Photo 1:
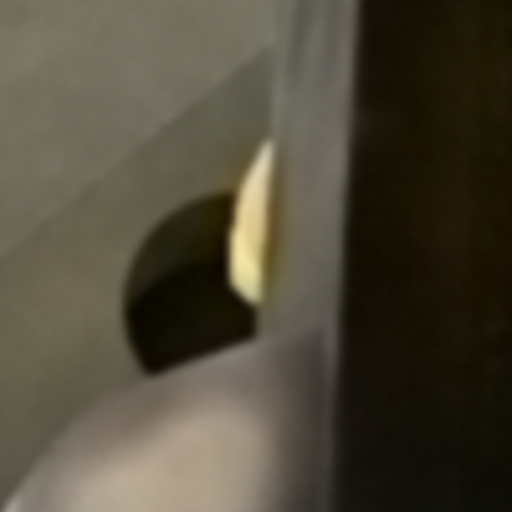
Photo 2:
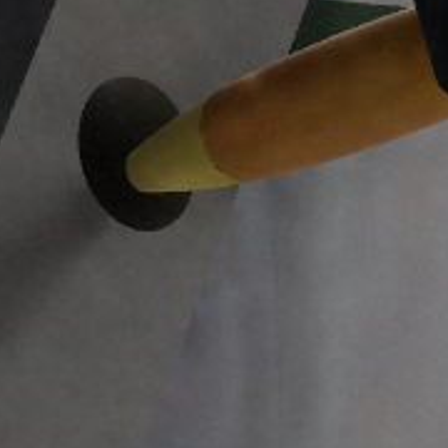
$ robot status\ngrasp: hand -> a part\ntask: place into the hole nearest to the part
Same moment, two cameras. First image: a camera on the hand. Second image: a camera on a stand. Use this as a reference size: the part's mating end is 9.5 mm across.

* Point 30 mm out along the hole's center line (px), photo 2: x=360, y=88
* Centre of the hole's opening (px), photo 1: x=239, y=303
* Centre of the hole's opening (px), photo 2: x=137, y=153
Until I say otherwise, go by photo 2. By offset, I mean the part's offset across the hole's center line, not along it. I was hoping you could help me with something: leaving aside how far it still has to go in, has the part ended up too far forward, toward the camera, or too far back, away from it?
forward
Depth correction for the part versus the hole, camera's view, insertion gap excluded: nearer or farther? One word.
farther
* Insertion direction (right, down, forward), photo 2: [-0.68, 0.20, 0.71]
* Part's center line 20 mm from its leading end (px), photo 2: x=270, y=123
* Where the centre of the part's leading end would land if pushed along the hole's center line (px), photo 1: x=261, y=278
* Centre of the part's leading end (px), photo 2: x=142, y=171
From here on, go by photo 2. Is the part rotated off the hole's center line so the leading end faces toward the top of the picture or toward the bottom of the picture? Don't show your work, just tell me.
Down
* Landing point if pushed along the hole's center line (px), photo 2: x=132, y=173
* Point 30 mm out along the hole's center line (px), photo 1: x=283, y=167
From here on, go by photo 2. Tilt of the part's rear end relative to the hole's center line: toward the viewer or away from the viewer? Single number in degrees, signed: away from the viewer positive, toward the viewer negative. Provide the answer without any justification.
-6
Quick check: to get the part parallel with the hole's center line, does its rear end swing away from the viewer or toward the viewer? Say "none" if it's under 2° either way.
Away
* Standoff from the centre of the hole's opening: 1 mm
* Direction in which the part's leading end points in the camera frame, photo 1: [-0.29, 0.36, 0.89]
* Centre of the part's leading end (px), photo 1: x=263, y=273
